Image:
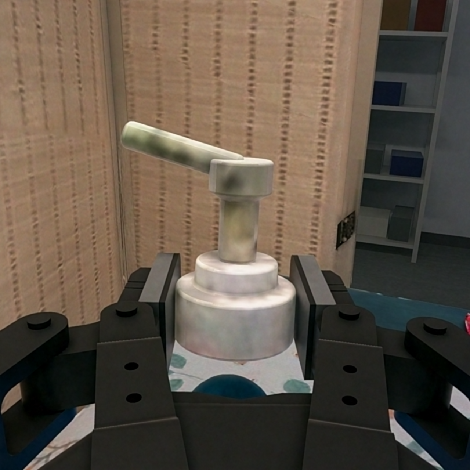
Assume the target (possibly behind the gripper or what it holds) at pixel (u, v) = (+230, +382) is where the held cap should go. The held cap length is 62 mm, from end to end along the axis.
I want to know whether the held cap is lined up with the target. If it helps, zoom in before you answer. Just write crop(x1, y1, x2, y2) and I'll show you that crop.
crop(100, 200, 370, 470)
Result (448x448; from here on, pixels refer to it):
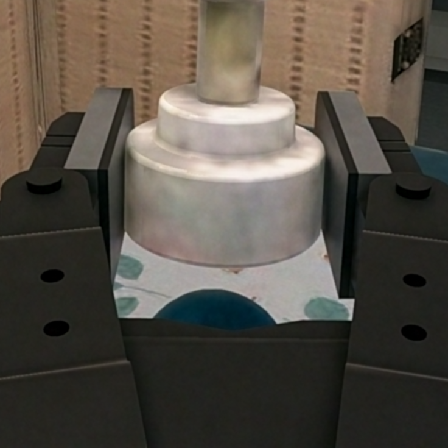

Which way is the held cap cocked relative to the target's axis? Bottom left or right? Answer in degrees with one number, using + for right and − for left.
0

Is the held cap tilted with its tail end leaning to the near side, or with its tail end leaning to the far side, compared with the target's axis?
far side

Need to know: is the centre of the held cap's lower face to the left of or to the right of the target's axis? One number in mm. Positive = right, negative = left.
0.2

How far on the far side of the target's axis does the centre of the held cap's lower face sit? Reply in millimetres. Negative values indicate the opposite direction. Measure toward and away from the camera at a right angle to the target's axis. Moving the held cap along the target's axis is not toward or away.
4.4

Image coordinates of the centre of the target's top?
(216, 302)

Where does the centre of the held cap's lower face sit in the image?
(221, 224)

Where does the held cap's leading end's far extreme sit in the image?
(223, 187)

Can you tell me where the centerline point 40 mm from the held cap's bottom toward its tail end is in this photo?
(232, 9)

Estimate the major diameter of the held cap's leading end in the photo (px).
198 px

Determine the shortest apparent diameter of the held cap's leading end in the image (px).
83 px

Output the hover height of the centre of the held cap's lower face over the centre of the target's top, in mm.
13.6 mm

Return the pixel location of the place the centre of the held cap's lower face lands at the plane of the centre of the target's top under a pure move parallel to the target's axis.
(217, 289)

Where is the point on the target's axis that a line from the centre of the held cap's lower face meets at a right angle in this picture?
(219, 236)

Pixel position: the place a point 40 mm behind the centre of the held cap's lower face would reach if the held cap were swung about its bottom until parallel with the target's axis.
(232, 13)
